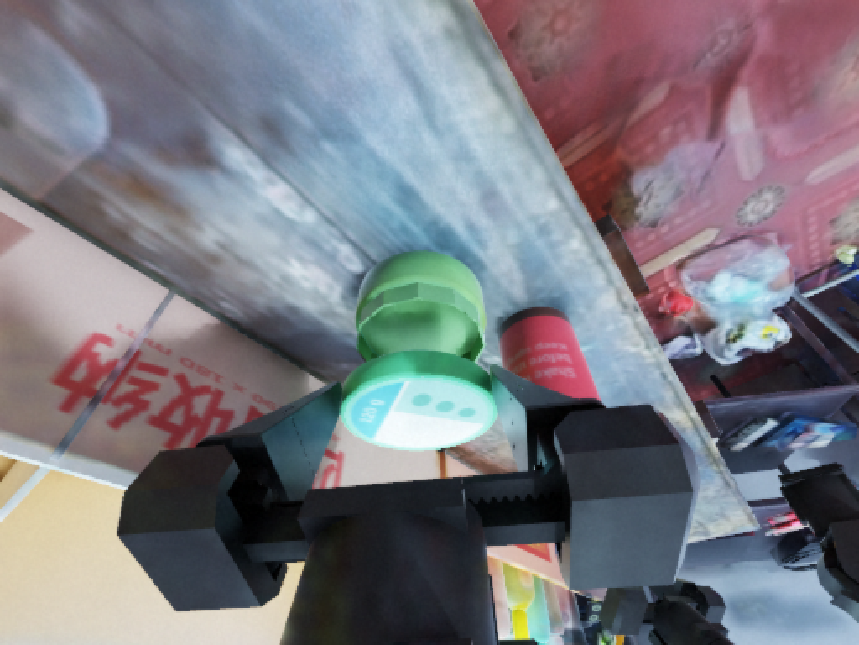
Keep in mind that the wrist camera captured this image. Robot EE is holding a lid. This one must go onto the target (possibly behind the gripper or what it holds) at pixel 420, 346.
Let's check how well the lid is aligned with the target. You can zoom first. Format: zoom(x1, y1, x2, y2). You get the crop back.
zoom(310, 260, 560, 510)
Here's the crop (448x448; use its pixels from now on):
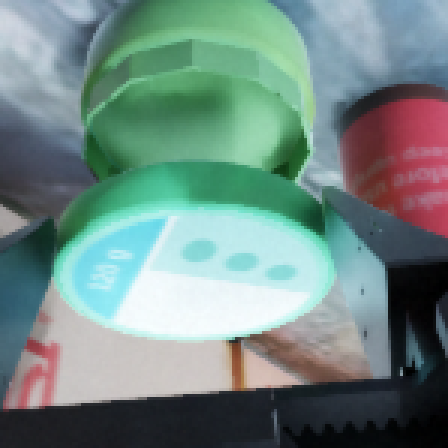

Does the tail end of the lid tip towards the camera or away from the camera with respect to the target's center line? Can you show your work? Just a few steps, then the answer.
If it were straight, the lid would be seen about 55° from end-on
It's seen about 59° from end-on
Its tail end leans 59 - 55 = 4° away from the camera, so its leading end points towards the camera
Final answer: Away

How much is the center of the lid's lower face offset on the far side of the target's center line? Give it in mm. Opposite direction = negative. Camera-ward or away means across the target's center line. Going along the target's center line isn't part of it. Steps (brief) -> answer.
Leading end at (194, 239), target at (197, 154)
Gap along the axis ≈ 30.0 mm
Pushed straight on, it lands at (195, 169)
Its miss has a component of 15.2 px away from the camera
Scale that way ≈ 1.85 px/mm
Offset = 15.2 / 1.85 = 8.2 mm
Final answer: 8.2

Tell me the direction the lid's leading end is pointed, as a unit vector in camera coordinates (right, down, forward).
[-0.02, -0.74, 0.67]

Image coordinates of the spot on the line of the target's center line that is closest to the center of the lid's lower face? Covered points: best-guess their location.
(196, 224)
